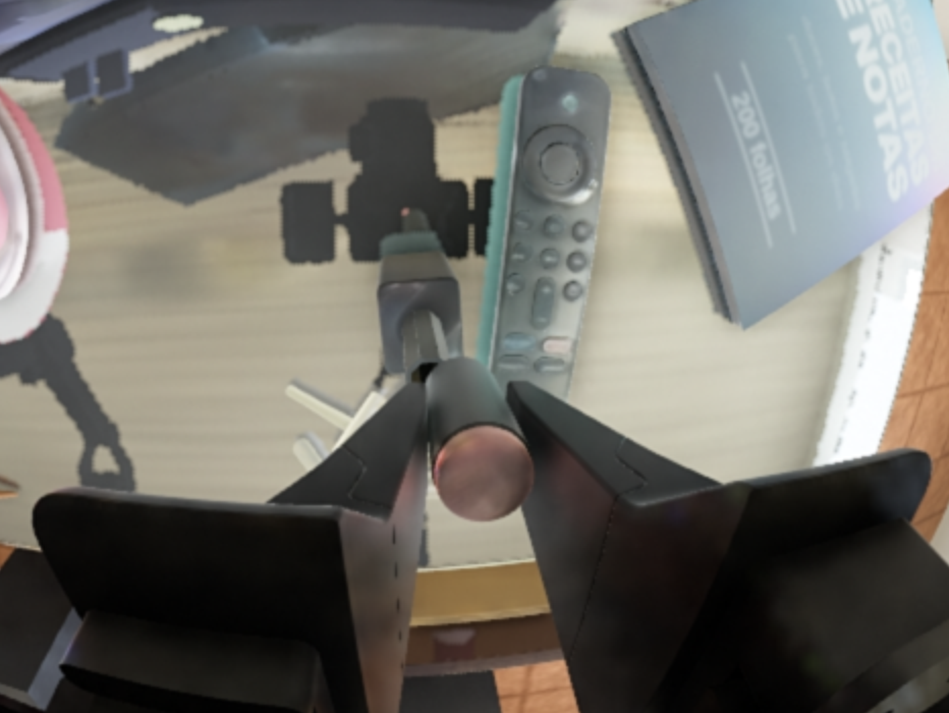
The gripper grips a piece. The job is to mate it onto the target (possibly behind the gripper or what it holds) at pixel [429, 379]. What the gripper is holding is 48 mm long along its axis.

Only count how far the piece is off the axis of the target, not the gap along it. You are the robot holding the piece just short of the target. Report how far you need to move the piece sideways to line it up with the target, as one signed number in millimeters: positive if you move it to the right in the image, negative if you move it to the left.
-6.8 mm

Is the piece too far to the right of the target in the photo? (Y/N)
Y

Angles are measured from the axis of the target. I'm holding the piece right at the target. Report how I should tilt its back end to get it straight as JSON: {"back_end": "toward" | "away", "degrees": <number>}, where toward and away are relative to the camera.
{"back_end": "away", "degrees": 10}
